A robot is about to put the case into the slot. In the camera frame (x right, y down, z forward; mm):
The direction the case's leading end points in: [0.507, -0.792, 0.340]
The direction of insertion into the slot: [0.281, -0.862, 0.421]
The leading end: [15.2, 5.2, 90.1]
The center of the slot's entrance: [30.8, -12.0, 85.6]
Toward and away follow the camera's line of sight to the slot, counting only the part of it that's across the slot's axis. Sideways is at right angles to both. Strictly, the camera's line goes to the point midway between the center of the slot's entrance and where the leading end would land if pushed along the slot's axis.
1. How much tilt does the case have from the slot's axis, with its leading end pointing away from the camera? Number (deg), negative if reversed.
-1

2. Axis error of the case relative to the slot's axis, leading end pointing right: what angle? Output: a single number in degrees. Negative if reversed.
14

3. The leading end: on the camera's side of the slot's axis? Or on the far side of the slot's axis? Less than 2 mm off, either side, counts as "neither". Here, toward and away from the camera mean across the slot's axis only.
far side

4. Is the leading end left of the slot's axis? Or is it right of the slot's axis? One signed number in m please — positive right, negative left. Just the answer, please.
-0.0126
